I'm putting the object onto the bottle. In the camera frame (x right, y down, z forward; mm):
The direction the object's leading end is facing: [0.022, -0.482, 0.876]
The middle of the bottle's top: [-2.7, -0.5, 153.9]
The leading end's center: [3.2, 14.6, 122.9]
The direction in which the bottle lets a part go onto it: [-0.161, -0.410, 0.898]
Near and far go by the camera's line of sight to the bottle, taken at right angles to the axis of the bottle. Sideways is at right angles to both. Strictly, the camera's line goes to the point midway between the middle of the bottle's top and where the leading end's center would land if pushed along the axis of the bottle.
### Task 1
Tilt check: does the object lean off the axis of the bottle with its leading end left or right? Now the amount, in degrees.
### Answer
11° right

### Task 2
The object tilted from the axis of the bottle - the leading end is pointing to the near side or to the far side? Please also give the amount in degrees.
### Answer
1° to the near side

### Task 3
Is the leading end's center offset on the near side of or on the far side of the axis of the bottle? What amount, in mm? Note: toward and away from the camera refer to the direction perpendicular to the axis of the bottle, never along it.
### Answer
0.9 mm to the far side
